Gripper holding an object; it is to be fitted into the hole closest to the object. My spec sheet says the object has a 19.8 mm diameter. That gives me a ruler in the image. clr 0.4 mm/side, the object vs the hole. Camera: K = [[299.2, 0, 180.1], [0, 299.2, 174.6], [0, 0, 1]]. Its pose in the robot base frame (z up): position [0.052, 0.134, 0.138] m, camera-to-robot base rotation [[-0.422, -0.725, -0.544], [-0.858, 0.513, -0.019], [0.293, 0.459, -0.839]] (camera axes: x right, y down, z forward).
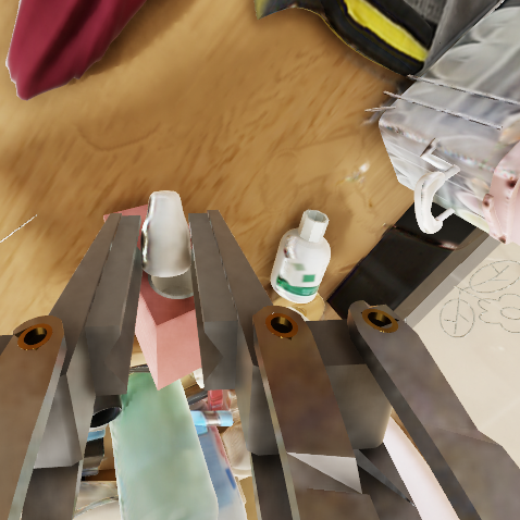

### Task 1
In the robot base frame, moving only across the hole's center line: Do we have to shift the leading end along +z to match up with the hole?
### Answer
Yes
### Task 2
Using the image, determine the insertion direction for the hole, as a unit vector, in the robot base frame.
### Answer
[-0.89, 0.46, 0.00]
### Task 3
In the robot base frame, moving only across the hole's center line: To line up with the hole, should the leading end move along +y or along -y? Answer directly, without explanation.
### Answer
-y
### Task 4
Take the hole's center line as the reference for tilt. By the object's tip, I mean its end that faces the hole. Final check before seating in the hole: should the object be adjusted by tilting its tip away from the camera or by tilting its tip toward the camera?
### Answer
It should be adjusted by tilting its tip 22° away from the camera.
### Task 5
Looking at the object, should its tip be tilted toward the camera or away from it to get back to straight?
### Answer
away
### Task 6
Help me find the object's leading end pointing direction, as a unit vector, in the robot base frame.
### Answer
[-0.78, 0.51, 0.37]
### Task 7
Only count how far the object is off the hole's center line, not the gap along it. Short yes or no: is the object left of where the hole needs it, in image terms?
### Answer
Yes
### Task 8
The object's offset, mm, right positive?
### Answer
-4.4 mm
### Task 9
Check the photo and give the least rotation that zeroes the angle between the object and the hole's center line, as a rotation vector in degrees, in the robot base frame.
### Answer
[-10, -19, 5]
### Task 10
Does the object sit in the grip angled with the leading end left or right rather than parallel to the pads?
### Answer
Left
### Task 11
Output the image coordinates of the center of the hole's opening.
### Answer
[177, 274]
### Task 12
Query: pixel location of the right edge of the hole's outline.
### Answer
[203, 275]
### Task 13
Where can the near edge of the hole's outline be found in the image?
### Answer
[177, 296]
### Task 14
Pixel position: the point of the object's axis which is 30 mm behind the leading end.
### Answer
[165, 192]
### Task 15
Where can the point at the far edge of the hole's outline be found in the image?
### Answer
[177, 256]
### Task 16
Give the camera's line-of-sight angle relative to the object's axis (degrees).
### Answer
67°
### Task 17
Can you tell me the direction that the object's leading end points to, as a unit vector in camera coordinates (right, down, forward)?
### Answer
[0.00, 0.99, 0.10]
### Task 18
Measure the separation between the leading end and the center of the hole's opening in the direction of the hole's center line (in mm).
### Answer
4.0 mm
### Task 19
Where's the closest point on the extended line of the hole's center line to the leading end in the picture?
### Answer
[177, 267]
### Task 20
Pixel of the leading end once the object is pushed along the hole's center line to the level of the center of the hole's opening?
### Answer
[166, 275]
